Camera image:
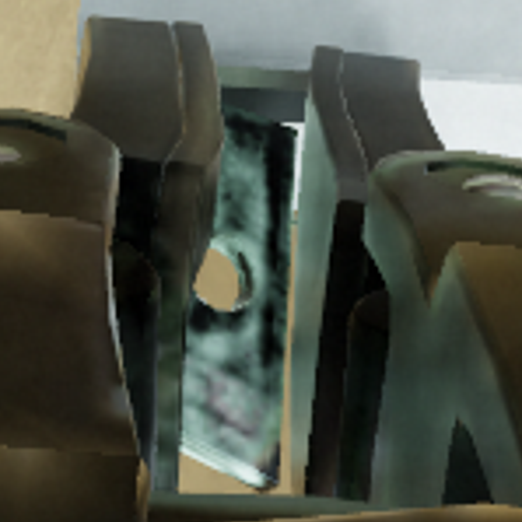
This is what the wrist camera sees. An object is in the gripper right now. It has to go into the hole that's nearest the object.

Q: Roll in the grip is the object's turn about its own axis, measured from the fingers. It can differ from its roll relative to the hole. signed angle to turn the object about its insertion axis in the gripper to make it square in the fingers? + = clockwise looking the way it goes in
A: -20°

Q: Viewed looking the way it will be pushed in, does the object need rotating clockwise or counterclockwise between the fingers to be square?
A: counterclockwise

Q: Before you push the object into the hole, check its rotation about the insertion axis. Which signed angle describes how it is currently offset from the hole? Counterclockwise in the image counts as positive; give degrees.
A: -21°

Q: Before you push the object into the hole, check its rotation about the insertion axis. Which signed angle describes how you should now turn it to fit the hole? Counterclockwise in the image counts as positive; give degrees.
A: +21°

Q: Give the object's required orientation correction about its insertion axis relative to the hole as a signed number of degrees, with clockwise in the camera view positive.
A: -21°

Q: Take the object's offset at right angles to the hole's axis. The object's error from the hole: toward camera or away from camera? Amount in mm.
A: Toward camera, 2.7 mm.

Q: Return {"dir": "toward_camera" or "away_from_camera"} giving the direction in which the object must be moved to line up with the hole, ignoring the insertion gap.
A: {"dir": "away_from_camera"}

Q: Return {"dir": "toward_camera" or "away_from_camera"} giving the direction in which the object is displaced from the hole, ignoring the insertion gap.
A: {"dir": "toward_camera"}
